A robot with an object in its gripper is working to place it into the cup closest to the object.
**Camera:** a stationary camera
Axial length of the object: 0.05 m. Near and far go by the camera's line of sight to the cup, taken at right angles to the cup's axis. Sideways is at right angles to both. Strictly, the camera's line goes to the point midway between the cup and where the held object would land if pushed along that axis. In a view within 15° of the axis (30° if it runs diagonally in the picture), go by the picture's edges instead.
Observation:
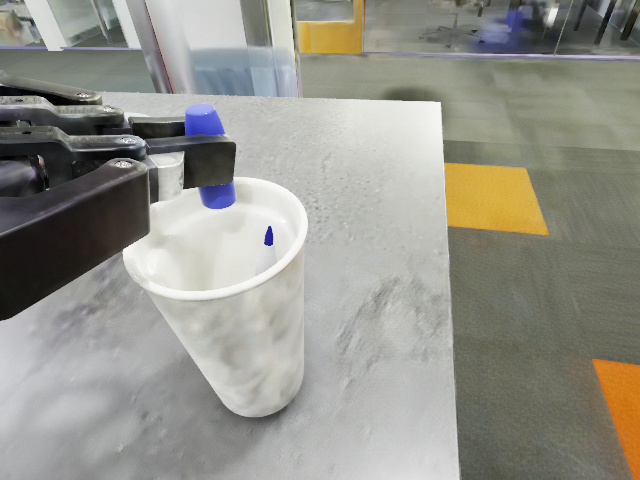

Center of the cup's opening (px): [217, 225]
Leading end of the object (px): [219, 199]
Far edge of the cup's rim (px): [205, 182]
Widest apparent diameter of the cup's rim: 175 px
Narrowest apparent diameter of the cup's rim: 105 px
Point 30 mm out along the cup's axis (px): [202, 174]
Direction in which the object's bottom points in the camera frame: [-0.01, 0.72, 0.70]
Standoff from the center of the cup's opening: 3.7 mm
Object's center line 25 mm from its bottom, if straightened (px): [207, 157]
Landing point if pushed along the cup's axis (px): [220, 205]
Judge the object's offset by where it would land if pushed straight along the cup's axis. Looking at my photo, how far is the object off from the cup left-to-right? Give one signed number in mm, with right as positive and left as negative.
+4.7 mm
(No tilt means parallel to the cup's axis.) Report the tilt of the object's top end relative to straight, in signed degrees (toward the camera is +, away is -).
+3.1°
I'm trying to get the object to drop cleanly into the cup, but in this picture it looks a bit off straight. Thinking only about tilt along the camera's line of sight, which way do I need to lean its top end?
Away from the camera
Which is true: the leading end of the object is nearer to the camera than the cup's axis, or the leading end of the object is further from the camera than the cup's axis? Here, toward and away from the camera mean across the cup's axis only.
Further
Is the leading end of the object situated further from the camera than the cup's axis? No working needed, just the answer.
Yes
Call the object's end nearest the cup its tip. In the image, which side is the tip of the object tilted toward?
Left
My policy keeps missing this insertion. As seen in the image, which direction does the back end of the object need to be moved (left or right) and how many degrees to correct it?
Left, 2.4 degrees
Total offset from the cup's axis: 17.3 mm
